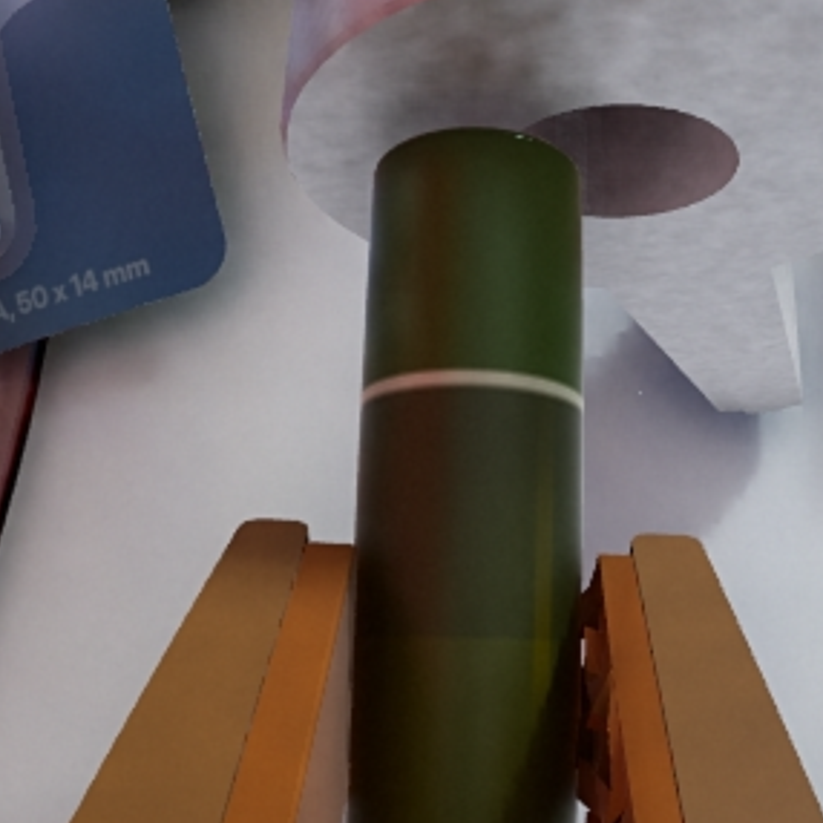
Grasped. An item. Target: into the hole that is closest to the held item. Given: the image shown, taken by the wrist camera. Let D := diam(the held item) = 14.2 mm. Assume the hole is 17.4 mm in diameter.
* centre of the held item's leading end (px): (478, 154)
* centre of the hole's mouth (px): (618, 166)
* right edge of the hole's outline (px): (738, 167)
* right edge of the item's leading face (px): (574, 153)
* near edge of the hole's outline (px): (625, 104)
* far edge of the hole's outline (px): (613, 217)
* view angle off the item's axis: 62 deg
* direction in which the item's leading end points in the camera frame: [0.02, -0.98, 0.18]
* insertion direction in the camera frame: [0.01, -0.98, 0.20]
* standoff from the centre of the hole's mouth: 1 mm
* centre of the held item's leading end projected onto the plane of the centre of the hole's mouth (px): (478, 143)
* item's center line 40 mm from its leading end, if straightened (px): (472, 756)
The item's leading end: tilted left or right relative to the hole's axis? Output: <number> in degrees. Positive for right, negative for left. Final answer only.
+1
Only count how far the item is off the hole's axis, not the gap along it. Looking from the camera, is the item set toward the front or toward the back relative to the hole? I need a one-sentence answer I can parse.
It is set toward the front.
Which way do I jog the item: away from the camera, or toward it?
away
